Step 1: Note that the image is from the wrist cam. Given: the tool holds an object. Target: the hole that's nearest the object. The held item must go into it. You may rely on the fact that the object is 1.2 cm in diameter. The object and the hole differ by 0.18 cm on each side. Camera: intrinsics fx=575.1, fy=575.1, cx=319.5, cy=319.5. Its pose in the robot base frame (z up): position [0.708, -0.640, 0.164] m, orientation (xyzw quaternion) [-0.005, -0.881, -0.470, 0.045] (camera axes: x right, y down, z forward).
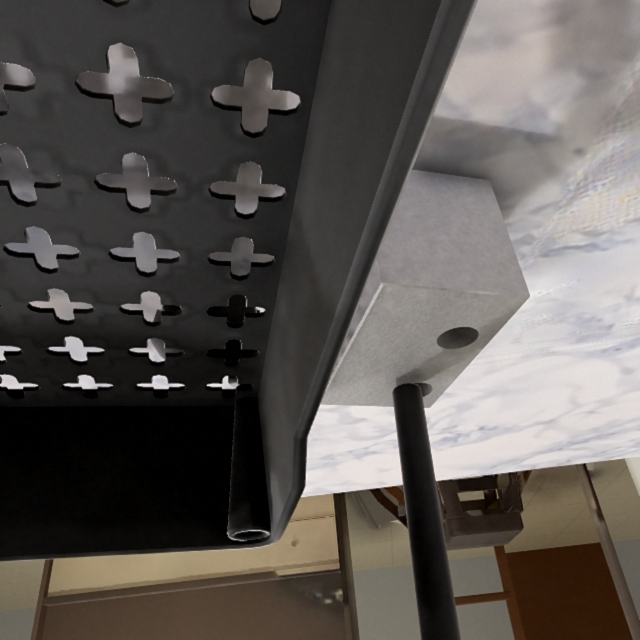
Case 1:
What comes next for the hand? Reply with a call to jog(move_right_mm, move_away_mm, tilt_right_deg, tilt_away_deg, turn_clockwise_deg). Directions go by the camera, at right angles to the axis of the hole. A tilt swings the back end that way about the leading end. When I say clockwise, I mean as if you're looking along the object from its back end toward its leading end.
jog(3.3, 10.7, 2, 7, 0)
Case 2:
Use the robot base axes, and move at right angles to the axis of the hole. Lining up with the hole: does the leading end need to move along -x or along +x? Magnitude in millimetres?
5.8 mm -x
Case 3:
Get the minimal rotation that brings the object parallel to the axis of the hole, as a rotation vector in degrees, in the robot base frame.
[-7, -4, 0]
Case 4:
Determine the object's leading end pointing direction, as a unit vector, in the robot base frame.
[-0.07, 0.12, -0.99]
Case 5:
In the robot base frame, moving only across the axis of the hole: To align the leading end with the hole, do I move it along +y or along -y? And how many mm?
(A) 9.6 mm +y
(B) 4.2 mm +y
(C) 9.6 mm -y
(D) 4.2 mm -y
A
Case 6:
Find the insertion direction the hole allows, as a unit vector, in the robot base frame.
[0.00, 0.00, -1.00]
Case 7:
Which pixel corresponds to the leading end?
[406, 390]
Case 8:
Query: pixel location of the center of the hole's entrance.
[414, 391]
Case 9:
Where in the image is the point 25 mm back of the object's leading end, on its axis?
[414, 445]
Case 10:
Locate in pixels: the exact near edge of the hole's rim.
[413, 383]
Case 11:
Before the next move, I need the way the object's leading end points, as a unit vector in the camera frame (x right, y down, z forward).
[-0.02, -0.76, 0.65]
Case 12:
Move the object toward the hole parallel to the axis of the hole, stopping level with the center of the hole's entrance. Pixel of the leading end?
[404, 381]
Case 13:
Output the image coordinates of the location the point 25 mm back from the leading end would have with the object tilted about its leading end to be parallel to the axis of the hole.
[417, 448]
